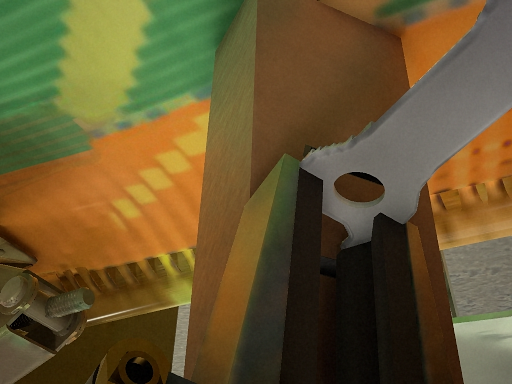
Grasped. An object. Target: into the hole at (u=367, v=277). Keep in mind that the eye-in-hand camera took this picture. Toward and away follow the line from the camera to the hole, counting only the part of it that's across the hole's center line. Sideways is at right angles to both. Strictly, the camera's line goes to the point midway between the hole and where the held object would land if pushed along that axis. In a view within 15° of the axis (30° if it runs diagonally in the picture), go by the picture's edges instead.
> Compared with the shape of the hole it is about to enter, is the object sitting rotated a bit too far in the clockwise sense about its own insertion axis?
Yes

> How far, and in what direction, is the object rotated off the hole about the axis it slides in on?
12.8 degrees clockwise

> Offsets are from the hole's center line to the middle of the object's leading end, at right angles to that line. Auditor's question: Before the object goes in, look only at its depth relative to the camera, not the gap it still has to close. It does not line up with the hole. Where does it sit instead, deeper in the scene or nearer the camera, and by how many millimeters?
Nearer the camera, 7.6 mm

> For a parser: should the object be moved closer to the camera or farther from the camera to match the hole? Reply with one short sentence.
It should be moved farther from the camera.

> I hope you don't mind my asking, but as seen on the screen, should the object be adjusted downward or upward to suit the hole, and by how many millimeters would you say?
Downward, 20.6 mm
